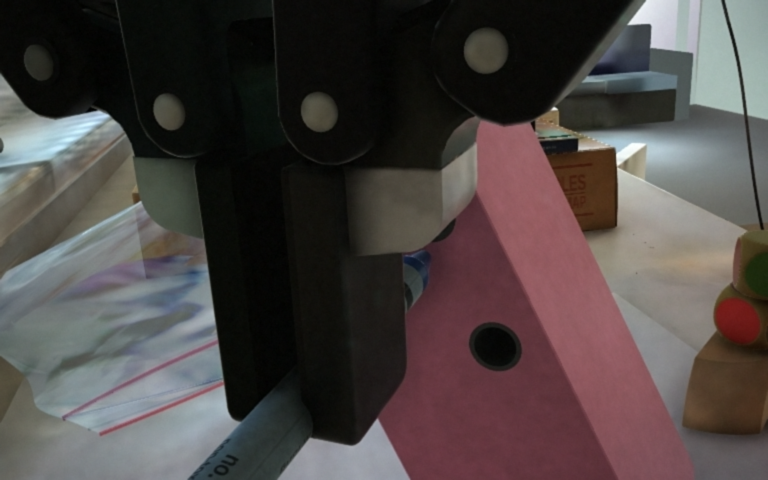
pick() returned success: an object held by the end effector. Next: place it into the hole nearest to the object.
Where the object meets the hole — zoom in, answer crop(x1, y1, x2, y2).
crop(350, 150, 540, 340)
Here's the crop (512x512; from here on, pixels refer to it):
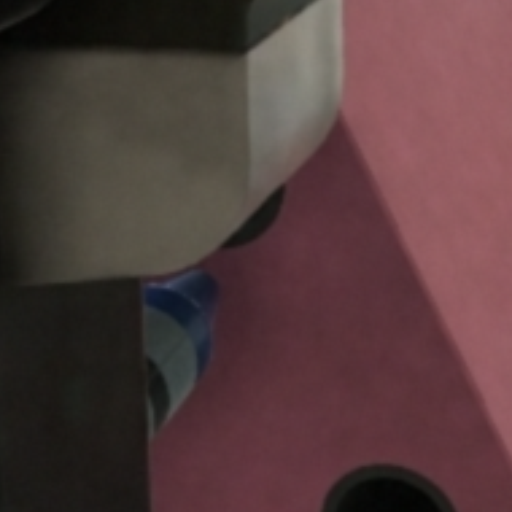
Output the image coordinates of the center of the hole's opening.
x=213, y=178
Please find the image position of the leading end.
x=203, y=286
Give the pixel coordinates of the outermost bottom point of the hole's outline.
x=212, y=234
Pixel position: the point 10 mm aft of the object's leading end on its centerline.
x=157, y=340
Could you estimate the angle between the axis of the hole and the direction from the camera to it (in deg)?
26
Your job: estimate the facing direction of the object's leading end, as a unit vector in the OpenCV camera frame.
[0.37, -0.36, 0.86]
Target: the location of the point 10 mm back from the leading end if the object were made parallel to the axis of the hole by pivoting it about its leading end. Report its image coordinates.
x=155, y=333
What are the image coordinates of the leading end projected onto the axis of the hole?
x=196, y=192
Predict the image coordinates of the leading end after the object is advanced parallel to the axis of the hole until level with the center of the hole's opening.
x=219, y=270
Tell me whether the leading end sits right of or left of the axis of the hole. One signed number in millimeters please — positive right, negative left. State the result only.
1
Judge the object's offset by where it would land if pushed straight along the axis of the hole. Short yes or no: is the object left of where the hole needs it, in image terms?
No
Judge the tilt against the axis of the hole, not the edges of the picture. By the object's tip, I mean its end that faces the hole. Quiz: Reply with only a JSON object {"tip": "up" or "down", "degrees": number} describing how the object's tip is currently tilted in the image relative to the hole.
{"tip": "up", "degrees": 3}
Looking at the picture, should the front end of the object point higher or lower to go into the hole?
lower
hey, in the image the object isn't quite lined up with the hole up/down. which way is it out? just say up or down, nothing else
down
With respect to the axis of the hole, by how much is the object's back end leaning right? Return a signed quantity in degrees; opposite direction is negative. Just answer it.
1
